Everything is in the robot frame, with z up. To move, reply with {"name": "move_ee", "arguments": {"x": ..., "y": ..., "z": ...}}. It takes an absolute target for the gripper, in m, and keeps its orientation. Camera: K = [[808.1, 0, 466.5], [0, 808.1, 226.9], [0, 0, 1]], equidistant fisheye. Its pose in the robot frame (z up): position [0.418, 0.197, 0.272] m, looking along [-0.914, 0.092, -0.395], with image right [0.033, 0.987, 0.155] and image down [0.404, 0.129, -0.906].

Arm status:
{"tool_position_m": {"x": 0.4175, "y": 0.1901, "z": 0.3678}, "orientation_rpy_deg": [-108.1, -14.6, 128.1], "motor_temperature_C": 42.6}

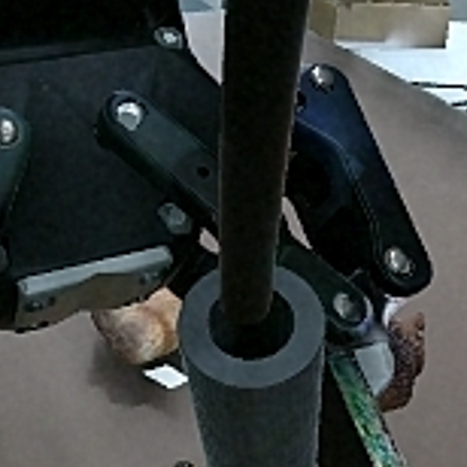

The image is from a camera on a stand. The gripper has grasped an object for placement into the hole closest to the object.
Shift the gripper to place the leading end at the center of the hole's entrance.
{"name": "move_ee", "arguments": {"x": 0.4104, "y": 0.1895, "z": 0.3610}}

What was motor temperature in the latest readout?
42.6 C
